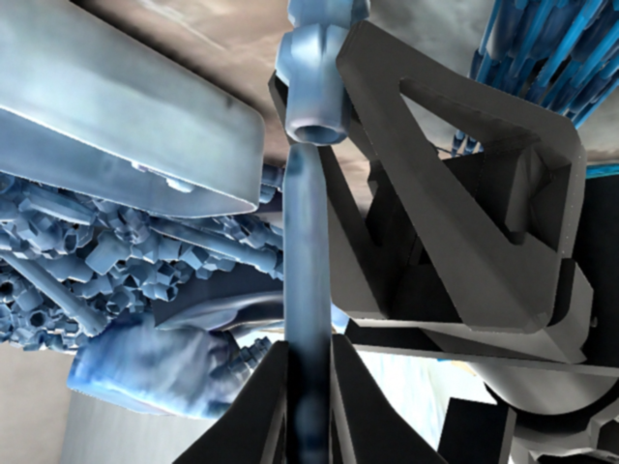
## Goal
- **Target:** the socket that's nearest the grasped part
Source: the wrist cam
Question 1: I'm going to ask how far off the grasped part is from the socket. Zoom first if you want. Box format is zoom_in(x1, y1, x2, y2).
zoom_in(180, 90, 400, 310)
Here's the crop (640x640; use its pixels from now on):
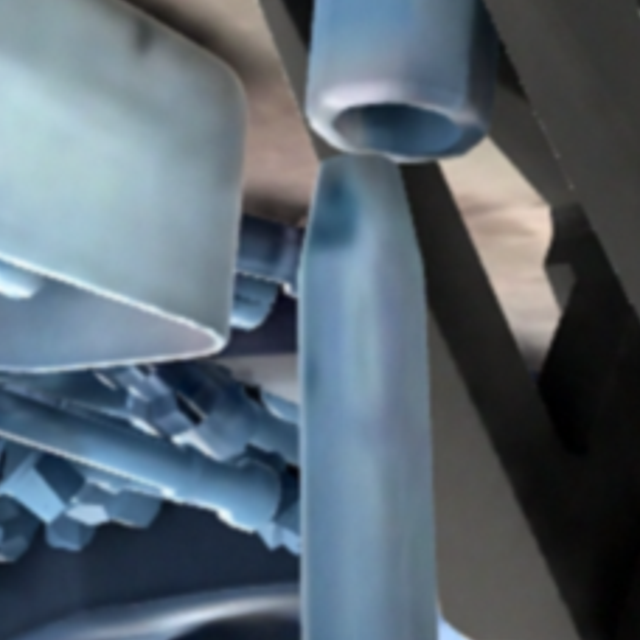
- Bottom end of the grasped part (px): (357, 168)
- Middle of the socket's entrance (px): (397, 128)
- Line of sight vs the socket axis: 68°
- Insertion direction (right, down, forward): [0.08, -0.98, 0.20]

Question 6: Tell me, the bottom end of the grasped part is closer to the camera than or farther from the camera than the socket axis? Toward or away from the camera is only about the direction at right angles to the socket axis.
Farther

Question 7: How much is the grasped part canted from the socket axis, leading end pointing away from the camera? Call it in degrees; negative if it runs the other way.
1
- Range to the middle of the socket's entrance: 12.4 cm

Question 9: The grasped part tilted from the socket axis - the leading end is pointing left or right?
Left

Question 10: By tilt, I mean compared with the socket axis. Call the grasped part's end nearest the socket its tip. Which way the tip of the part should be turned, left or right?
It should be turned to the right.
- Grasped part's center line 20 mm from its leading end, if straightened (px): (336, 401)
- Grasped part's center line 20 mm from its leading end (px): (364, 401)
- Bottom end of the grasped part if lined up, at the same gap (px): (395, 154)
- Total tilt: 6°
